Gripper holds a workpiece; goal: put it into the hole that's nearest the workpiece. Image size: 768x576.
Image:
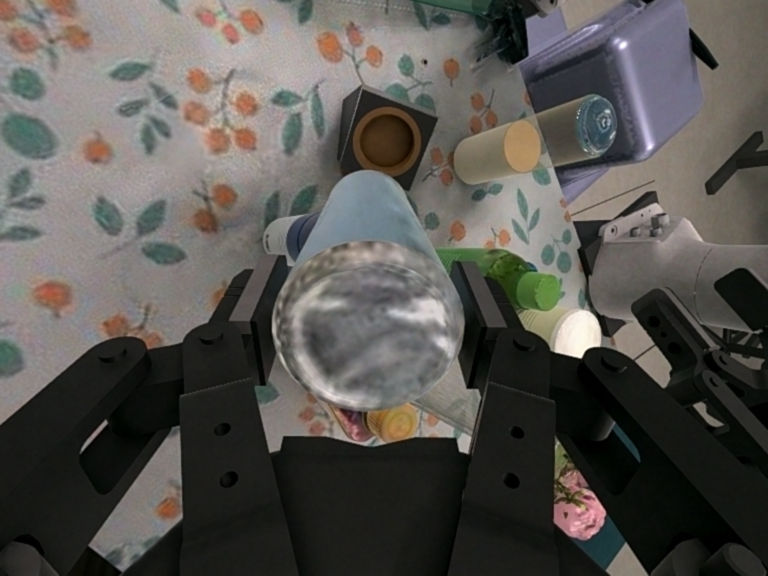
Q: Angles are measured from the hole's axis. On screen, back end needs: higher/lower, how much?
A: Lower, 9°
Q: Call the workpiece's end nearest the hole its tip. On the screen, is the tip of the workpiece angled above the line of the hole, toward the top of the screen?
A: No
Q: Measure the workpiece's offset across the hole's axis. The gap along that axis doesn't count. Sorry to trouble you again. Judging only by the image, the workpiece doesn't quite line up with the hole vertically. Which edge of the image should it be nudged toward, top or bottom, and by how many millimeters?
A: Top, 2.6 mm
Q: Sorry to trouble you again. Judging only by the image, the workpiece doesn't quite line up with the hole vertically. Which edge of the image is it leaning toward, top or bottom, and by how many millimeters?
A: Bottom, 2.6 mm
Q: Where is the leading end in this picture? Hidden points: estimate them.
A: (368, 212)
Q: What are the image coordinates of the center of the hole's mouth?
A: (387, 143)
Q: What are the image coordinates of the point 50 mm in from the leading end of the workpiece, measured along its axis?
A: (368, 235)
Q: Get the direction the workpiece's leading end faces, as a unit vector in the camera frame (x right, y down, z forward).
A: [-0.04, -0.41, 0.91]
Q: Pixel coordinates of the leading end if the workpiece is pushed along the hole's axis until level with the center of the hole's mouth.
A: (367, 147)
